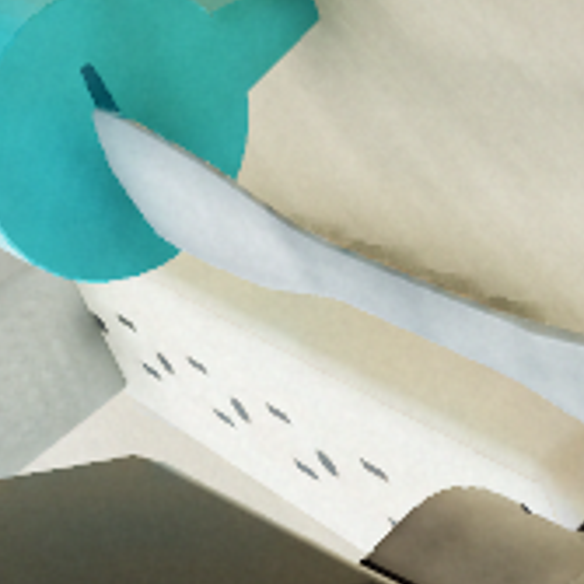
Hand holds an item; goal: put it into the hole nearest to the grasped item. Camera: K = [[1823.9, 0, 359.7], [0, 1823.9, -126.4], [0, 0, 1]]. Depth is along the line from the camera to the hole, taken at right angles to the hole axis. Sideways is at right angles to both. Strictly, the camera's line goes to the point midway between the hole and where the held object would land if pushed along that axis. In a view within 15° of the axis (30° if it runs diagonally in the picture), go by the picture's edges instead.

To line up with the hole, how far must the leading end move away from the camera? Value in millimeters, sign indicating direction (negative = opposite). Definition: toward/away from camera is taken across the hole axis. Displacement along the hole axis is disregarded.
0.3

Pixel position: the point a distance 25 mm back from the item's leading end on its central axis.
[191, 197]

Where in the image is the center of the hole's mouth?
[119, 131]

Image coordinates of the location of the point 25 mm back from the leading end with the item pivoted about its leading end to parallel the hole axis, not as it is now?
[201, 199]

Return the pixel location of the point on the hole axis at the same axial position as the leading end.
[129, 134]

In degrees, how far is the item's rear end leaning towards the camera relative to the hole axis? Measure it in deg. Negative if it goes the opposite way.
3.6

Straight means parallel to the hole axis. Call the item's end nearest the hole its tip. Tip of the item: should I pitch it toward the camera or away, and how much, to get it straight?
Toward, 3.6°

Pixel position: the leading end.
[115, 164]

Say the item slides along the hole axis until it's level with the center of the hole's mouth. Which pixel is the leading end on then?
[106, 160]

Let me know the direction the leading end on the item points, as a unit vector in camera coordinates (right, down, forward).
[-0.51, -0.03, 0.86]
